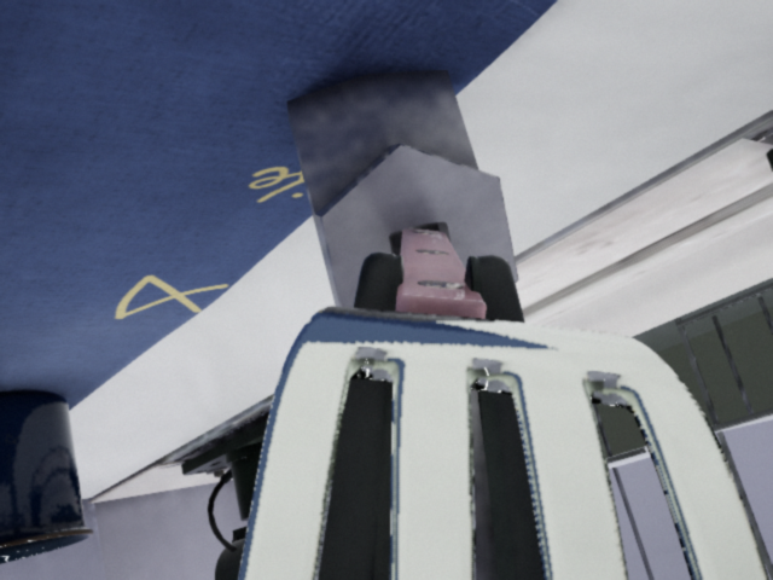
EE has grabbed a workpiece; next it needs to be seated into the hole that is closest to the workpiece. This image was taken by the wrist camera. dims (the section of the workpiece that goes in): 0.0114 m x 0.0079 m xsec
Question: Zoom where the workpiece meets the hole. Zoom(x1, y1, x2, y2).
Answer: zoom(350, 160, 480, 290)
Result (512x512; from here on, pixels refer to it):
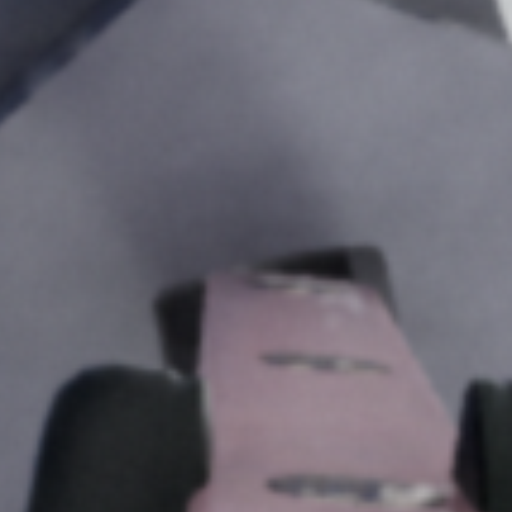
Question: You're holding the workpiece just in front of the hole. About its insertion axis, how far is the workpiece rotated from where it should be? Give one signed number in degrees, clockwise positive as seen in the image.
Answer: +17°
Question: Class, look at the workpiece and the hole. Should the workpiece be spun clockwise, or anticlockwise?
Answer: anticlockwise
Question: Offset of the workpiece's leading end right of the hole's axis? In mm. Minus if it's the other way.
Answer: 0.2
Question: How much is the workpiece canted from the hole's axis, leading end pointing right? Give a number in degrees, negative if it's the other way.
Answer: 10
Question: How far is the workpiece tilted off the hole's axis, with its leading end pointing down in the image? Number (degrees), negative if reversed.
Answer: -1
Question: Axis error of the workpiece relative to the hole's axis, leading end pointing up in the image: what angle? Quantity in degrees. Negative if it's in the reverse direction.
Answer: 1
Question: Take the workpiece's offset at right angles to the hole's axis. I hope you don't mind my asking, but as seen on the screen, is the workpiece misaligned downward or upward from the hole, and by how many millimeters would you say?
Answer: Upward, 1.6 mm
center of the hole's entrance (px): (283, 351)
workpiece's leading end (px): (287, 329)
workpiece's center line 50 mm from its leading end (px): (304, 415)
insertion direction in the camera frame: [-0.15, -0.12, 0.98]
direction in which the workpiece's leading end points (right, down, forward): [0.02, -0.14, 0.99]
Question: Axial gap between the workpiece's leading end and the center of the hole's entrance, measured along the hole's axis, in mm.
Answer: Can't tell exactly when looking along the axis: roughly 0 to 5 mm. A look from the side would help.
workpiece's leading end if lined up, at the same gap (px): (284, 352)
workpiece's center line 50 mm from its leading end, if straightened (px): (467, 391)
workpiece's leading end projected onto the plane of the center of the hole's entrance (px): (286, 328)
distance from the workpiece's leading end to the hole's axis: 1.6 mm
